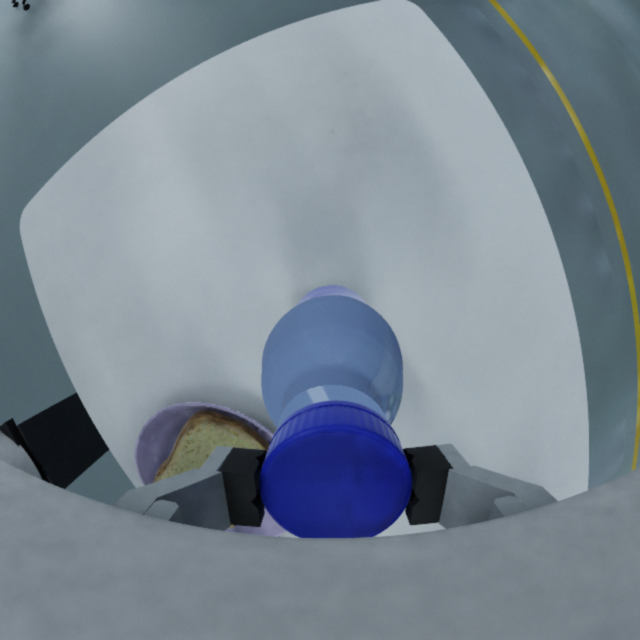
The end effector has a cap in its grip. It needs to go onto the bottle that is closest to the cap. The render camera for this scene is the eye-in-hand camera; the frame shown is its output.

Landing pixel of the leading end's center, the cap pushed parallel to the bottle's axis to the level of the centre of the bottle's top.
[334, 453]
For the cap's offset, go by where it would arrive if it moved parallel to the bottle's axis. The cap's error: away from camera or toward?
Away from the camera.
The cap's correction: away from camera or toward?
Toward the camera.
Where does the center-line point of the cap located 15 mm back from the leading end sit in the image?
[335, 488]
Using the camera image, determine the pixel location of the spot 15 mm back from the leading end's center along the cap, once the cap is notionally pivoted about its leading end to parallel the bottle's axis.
[335, 492]
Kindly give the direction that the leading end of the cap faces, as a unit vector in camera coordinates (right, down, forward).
[0.04, -0.06, 1.00]
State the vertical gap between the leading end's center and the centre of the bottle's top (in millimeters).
4 mm
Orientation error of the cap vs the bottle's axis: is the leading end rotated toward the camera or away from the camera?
Away
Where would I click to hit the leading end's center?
[335, 461]
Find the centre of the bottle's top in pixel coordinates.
[334, 435]
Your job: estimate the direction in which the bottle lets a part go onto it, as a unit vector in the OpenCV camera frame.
[0.03, -0.15, 0.99]
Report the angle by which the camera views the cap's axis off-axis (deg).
29°
